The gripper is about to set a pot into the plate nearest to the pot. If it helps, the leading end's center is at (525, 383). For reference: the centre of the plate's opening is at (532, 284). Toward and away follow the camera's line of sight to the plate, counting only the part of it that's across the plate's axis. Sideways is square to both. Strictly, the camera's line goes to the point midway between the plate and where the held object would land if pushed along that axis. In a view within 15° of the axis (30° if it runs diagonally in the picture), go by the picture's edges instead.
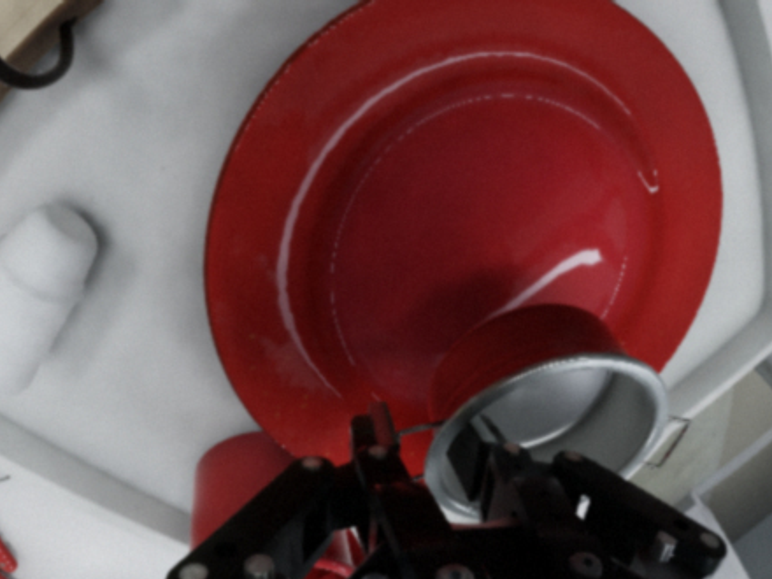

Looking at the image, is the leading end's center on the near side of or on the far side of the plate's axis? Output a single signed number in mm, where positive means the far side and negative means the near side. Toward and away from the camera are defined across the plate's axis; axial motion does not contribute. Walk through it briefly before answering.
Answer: Leading end at (525, 383), plate at (532, 284)
Gap along the axis ≈ 21.5 mm
Pushed straight in, it lands at (504, 353)
Its miss has a component of 32.1 px to the far side
Scale that way ≈ 1.64 px/mm
Offset = 32.1 / 1.64 = 19.6 mm
Answer: +19.6
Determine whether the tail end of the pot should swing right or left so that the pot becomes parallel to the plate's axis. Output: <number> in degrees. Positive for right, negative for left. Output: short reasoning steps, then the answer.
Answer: Leading end at (525, 383)
30 mm back along its center line: (547, 439)
If it were straight, that would be at (559, 434)
The difference has a component of 12.6 px left
At about 2.55 px/mm, that's 12.6 / 2.55 = 4.9 mm
Its tail end leans asin(4.9 / 30) = 9° that way, so its leading end points right
Answer: +9
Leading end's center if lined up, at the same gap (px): (559, 311)
